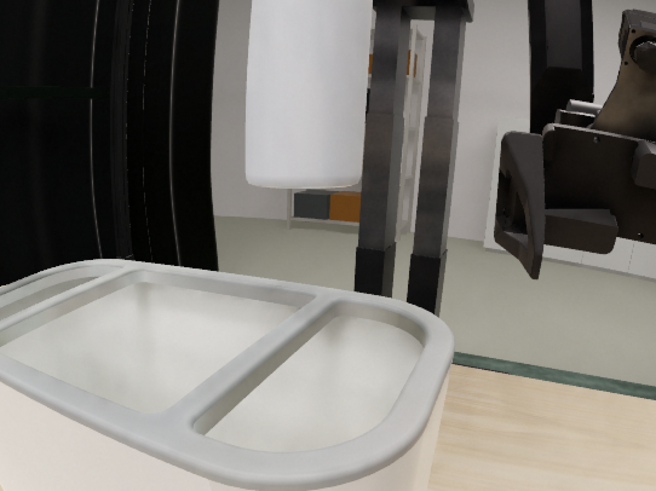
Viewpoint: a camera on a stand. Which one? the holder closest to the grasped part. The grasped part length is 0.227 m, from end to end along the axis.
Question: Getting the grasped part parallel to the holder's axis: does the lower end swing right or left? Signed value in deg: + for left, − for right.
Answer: 0.6

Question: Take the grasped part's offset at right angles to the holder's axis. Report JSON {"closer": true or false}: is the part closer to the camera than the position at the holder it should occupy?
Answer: {"closer": false}

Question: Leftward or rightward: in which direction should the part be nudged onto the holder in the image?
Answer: Rightward

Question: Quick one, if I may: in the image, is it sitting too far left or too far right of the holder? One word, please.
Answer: left

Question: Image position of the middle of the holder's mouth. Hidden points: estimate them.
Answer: (342, 355)

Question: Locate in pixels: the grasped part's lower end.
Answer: (303, 183)

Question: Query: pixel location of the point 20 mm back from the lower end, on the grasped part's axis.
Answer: (306, 91)

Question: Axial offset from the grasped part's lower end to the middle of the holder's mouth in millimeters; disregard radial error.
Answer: 32 mm

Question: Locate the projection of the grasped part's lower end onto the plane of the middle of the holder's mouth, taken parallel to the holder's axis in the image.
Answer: (301, 320)

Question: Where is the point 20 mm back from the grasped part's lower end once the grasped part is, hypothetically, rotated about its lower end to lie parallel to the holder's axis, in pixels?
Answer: (307, 91)

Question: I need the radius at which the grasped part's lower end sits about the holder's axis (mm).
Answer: 20
